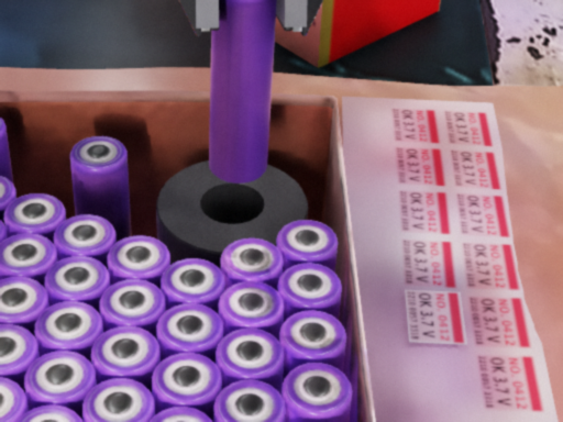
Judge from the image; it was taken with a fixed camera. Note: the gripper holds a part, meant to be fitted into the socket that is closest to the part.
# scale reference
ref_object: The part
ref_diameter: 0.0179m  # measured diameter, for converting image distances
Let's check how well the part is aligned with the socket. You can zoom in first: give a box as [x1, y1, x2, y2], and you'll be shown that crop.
[110, 0, 450, 340]
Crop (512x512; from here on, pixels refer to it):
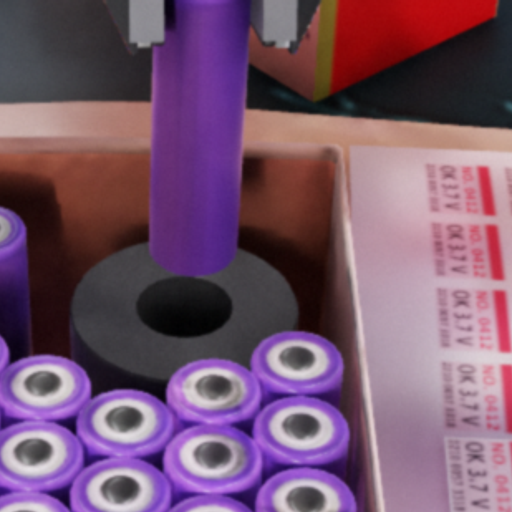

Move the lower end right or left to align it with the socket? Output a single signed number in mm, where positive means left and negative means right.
+1.5

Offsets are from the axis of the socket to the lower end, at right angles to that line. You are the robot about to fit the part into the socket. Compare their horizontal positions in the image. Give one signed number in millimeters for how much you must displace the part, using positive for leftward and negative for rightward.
+1.5 mm

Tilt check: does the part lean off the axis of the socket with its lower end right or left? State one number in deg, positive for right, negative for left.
-1

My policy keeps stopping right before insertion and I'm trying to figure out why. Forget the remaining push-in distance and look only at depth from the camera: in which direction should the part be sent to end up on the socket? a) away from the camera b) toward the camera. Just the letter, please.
a

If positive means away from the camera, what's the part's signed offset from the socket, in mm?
-4.5 mm

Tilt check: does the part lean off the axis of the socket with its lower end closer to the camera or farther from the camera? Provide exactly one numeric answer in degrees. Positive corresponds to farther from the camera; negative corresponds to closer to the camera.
-1

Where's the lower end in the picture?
(192, 252)

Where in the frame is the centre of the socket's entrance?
(184, 306)

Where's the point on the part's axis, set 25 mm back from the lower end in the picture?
(196, 150)

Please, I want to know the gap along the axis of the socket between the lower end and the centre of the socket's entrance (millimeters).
18.2

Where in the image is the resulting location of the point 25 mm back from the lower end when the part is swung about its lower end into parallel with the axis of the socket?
(194, 151)

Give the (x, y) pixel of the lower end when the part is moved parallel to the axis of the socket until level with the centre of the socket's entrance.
(191, 320)
